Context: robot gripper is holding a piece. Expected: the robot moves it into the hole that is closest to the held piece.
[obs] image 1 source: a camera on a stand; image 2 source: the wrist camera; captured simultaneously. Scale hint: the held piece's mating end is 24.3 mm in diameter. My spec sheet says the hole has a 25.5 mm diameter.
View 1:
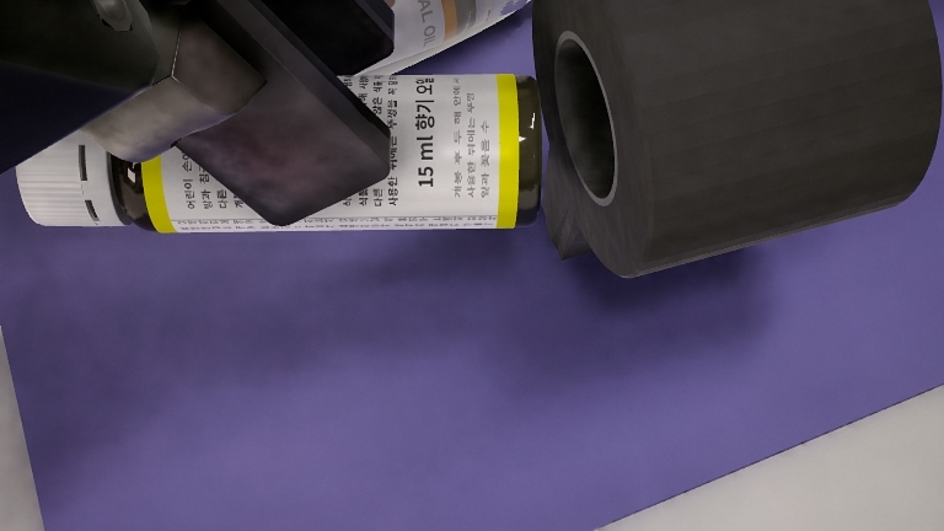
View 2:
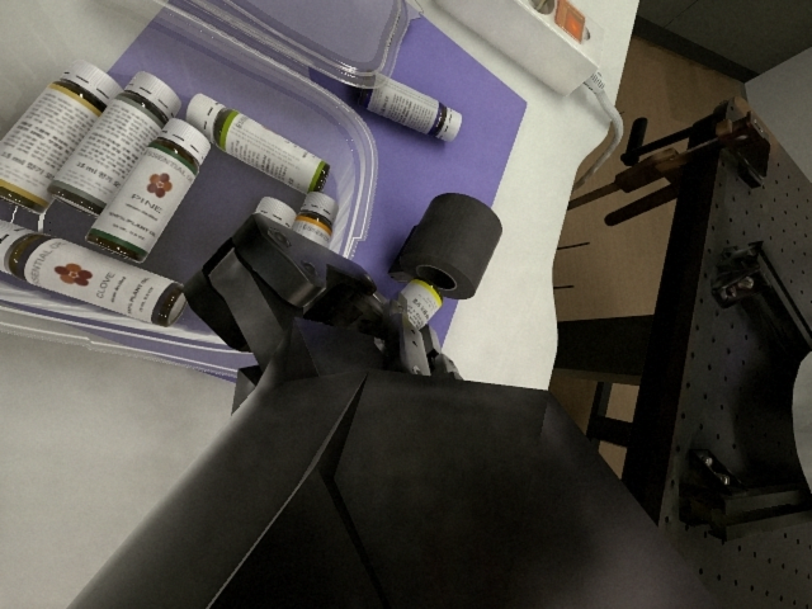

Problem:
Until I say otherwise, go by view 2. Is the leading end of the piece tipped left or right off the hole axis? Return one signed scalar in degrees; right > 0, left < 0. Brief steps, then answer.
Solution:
Leading end at (428, 290)
10 mm back along its center line: (419, 301)
If it were straight, that would be at (421, 304)
The difference has a component of 3.8 px left
At about 1.64 px/mm, that's 3.8 / 1.64 = 2.3 mm
Its back end leans asin(2.3 / 10) = 13° that way, so its leading end points right
=> 13
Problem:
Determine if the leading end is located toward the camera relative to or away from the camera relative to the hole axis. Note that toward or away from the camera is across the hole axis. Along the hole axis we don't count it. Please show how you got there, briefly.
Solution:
View 2: leading end at (428, 290), hole at (435, 278)
View 1: leading end at (536, 151), hole at (584, 119)
Let g be the gap along the axis, d the offset away from view 2's camera, and s the offset to the right in view 2
s ≈ -0.5 mm
In view 2 it looks 8.9 mm out along the axis: 0.92 g + 0.4 d = 8.9
In view 1 it looks 3.0 mm across the axis (down is positive): 0.89 d + 0.46 s = 3.0
Solving: g = 8.1 mm, d = 3.6 mm
=> Away
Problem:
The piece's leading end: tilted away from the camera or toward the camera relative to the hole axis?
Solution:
Away
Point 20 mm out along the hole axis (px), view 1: (461, 149)
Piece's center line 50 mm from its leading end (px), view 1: (214, 152)
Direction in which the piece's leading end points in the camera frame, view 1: [1.00, -0.01, 0.04]
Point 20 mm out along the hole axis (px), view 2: (422, 305)
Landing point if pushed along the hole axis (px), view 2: (434, 279)
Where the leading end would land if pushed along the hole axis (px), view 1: (584, 139)
